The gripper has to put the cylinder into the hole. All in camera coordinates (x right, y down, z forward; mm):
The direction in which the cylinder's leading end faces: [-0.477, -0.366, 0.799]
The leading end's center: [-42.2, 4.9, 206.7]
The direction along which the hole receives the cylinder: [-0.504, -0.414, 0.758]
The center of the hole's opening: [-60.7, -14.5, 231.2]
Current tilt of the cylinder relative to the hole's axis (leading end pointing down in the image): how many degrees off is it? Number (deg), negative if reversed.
4
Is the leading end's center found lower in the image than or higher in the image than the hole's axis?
lower
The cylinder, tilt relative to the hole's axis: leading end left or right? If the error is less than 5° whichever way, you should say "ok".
ok
